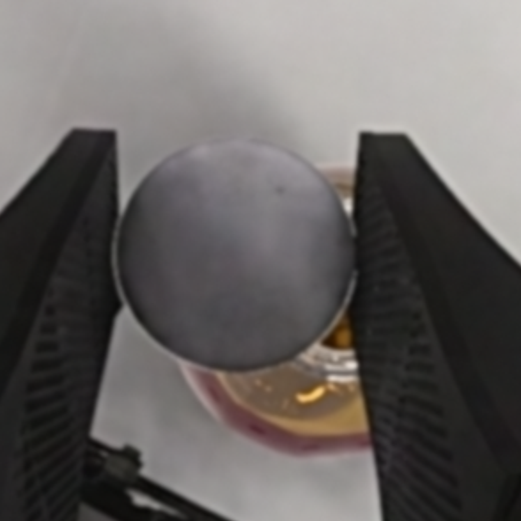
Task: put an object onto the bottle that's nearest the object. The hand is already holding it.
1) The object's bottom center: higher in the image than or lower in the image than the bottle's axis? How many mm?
Higher, 0.4 mm
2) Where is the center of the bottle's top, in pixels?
[351, 277]
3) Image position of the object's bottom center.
[237, 263]
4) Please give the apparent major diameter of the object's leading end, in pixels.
223 px
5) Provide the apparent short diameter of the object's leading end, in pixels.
216 px
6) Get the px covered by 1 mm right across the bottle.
6.7
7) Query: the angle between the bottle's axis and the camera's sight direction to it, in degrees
8°
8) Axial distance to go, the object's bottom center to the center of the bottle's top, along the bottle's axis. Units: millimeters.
Can't tell exactly from nearly end-on: about 11 to 26 mm. A look from the side would help.
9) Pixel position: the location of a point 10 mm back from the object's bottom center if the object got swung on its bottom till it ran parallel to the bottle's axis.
[235, 253]
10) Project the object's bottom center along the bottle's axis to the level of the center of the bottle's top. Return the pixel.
[239, 274]
